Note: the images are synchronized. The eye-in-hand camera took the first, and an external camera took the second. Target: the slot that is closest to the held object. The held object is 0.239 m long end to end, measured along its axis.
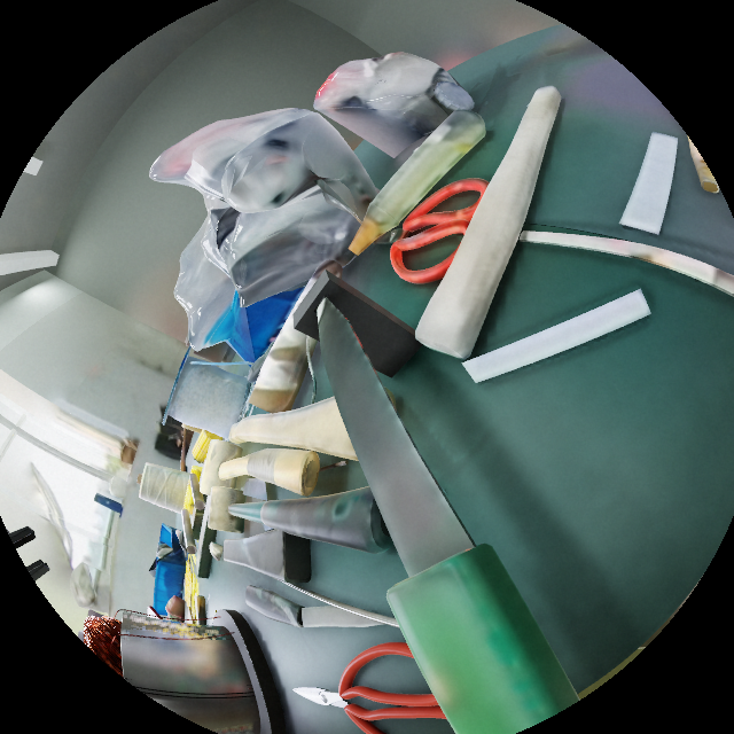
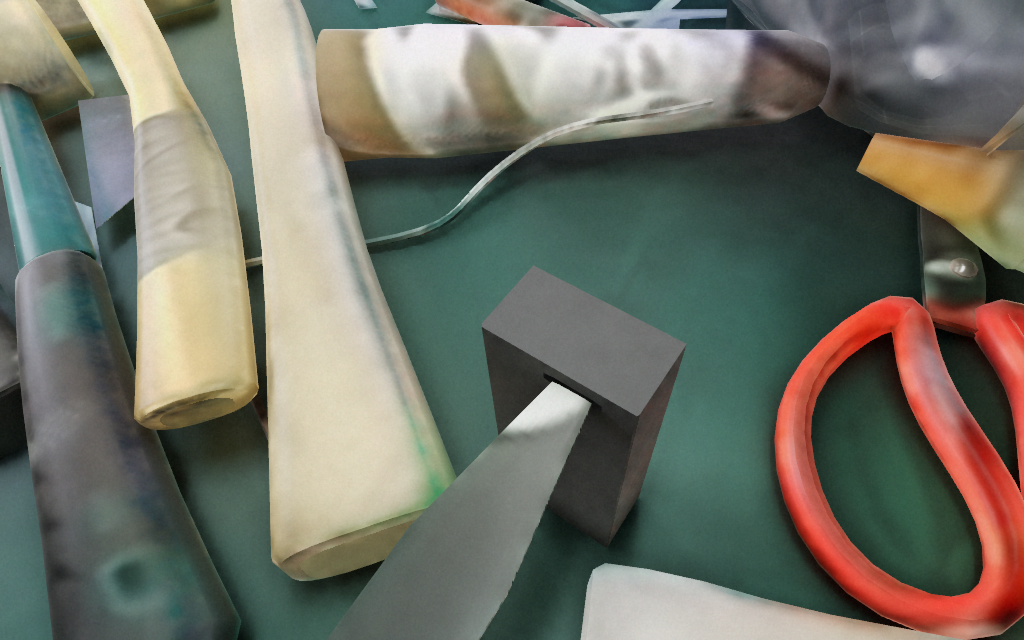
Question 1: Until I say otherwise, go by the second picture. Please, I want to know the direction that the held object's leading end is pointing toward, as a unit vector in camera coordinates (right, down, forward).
[0.53, -0.74, 0.42]

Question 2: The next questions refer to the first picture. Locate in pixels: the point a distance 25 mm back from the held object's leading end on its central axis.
(333, 326)

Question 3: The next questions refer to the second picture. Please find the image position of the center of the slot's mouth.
(571, 392)

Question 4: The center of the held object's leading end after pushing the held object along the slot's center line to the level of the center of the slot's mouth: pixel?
(571, 392)

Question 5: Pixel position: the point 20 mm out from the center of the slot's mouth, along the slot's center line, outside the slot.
(505, 481)

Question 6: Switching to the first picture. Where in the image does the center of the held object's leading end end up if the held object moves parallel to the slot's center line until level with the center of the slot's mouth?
(322, 303)

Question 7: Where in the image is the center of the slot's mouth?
(322, 303)

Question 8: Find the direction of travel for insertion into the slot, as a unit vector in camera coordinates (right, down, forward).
[-0.25, -0.61, 0.75]

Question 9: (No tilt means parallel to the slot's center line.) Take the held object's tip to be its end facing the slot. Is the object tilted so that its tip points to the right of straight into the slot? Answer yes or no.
no

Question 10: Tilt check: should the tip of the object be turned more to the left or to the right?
right

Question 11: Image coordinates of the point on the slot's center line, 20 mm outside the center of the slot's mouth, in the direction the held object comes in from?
(327, 322)

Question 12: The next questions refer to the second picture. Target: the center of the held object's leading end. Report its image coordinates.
(571, 392)

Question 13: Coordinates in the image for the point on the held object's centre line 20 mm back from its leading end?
(511, 488)

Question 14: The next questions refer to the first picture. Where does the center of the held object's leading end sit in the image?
(322, 303)

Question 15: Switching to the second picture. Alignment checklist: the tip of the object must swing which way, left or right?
right

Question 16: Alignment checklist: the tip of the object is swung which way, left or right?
left
